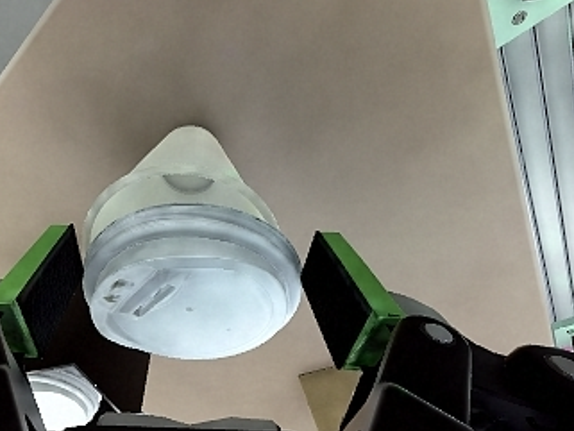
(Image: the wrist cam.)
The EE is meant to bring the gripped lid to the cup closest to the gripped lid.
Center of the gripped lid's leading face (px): (190, 289)
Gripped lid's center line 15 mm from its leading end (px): (189, 319)
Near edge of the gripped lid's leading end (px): (198, 201)
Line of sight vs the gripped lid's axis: 52°
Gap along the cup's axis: 7.6 mm
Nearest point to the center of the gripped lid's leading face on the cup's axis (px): (179, 275)

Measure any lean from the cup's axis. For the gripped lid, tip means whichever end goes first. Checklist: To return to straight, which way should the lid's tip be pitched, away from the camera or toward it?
The tip should be pitched 10° away from the camera.

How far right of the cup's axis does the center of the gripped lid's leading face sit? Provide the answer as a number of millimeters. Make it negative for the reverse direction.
5.3

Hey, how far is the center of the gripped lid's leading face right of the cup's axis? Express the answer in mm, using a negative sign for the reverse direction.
5.3

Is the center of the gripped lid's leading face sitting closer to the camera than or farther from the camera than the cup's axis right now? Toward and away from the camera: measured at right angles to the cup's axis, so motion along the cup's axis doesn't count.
Farther

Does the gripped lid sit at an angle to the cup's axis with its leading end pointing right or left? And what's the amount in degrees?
Left, 1°

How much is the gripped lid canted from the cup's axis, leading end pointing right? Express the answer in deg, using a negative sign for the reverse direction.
-1
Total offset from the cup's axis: 9.4 mm
